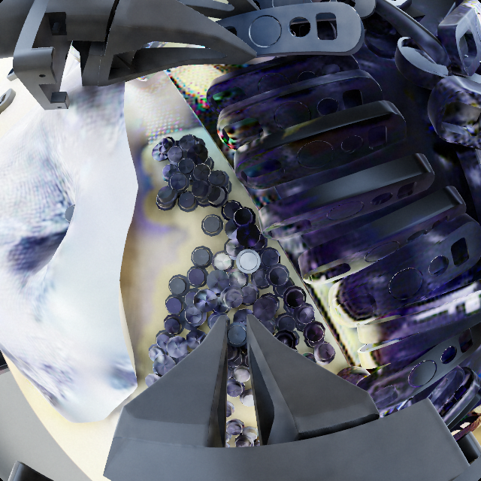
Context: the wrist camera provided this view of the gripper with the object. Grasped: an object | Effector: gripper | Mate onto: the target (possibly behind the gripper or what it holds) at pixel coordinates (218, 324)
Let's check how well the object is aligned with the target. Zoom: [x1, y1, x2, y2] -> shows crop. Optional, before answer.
[180, 270, 290, 380]
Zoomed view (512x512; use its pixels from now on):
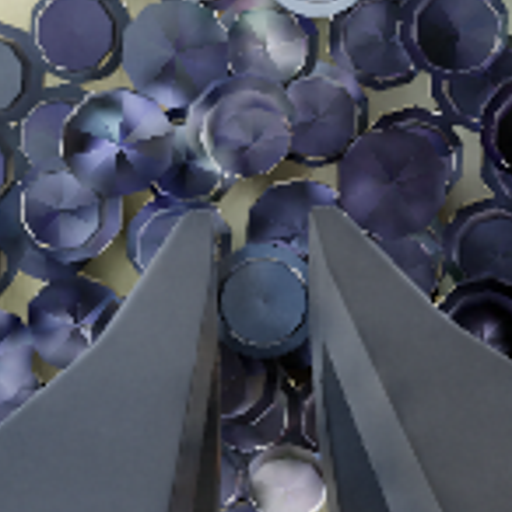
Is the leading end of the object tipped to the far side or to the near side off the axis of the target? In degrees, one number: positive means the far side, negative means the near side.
+16
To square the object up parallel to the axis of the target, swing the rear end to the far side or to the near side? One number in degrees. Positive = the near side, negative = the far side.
-16
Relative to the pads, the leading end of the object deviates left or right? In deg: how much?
1° left
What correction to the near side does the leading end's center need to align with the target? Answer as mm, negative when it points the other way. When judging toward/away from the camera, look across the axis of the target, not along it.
+1.9
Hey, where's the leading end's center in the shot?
[261, 300]
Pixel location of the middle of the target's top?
[176, 252]
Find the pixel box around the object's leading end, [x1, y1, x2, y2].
[203, 244, 319, 356]
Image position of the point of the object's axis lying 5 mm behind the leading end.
[263, 301]
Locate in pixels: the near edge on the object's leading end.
[273, 244]
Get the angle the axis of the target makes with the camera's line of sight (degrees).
15
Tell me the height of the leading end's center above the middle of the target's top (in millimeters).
6.2
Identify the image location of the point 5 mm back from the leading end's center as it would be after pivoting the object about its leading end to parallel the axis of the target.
[261, 313]
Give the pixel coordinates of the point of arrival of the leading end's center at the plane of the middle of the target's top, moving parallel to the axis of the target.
[262, 285]
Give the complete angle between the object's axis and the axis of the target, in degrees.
16
